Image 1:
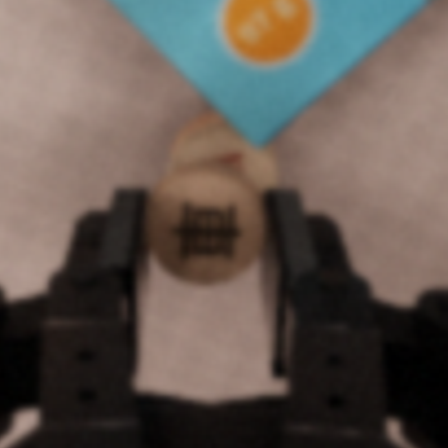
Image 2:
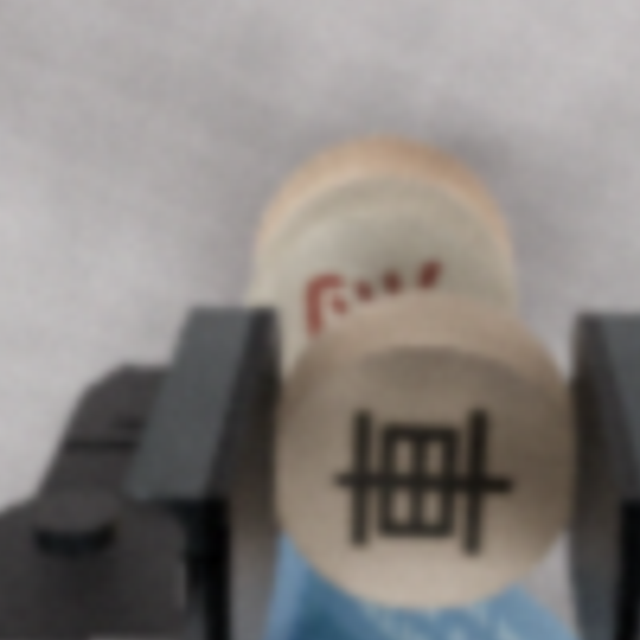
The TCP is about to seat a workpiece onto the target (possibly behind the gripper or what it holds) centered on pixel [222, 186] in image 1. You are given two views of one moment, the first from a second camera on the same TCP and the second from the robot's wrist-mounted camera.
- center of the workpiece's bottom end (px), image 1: (205, 213)
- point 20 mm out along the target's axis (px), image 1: (223, 221)
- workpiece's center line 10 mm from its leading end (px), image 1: (205, 230)
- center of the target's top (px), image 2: (382, 337)
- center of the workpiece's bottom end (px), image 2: (426, 419)
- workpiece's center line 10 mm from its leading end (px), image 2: (424, 479)
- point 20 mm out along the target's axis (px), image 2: (380, 435)
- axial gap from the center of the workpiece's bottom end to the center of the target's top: 17 mm
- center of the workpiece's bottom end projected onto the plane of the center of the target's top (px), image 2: (423, 339)
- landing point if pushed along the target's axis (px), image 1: (205, 185)
